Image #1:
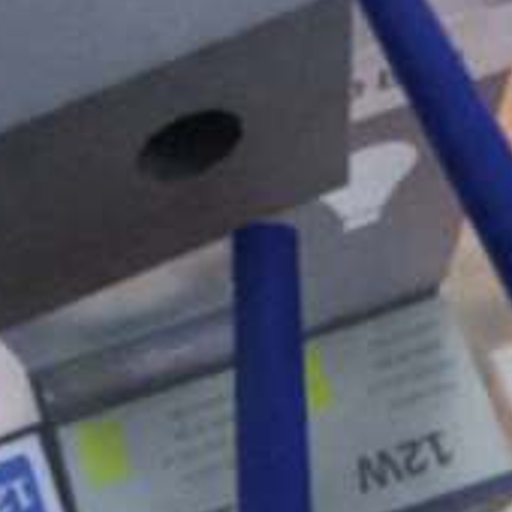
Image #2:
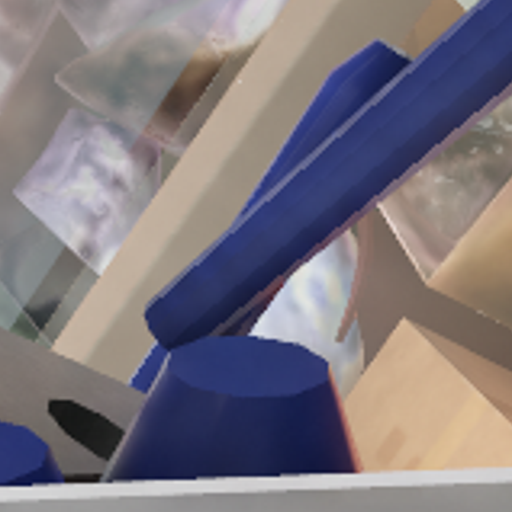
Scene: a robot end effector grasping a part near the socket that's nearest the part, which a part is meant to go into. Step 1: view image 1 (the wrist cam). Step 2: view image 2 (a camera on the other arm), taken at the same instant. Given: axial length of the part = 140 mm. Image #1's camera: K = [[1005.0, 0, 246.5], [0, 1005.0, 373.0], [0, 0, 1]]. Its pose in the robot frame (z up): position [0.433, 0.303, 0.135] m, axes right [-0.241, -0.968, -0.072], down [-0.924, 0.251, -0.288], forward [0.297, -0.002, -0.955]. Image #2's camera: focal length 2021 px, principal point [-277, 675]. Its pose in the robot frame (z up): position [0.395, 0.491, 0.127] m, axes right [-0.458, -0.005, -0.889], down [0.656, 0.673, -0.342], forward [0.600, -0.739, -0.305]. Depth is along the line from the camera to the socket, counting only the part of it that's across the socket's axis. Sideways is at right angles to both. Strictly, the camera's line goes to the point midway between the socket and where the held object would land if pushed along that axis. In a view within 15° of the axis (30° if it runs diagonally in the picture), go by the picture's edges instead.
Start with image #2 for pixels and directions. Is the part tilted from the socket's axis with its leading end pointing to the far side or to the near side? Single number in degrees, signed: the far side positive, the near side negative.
18
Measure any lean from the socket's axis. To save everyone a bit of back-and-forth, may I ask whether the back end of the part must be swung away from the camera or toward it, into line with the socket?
Away
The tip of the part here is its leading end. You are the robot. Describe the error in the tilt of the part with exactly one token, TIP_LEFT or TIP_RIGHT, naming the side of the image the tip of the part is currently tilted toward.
TIP_LEFT
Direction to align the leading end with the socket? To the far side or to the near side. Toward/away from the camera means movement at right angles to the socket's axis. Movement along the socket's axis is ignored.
Near side
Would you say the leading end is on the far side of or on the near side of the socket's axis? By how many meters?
0.0045 m to the far side
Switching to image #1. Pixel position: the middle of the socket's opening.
[189, 147]
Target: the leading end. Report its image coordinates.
[265, 234]
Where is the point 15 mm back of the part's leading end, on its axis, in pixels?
[269, 357]
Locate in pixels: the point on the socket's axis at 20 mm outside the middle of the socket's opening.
[255, 288]
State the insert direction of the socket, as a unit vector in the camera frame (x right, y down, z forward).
[-0.39, -0.87, 0.29]
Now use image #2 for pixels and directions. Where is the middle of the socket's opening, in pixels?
[99, 434]
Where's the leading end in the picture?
[170, 329]
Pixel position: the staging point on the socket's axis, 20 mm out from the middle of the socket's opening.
[198, 286]
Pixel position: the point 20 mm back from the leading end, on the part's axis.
[299, 217]
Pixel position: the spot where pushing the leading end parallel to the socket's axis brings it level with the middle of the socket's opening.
[106, 425]
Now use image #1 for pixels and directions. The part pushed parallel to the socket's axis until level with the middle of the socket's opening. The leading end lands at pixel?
[222, 143]
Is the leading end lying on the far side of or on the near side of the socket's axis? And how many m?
0.0025 m to the far side
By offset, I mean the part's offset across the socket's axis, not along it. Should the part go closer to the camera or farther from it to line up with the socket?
Closer
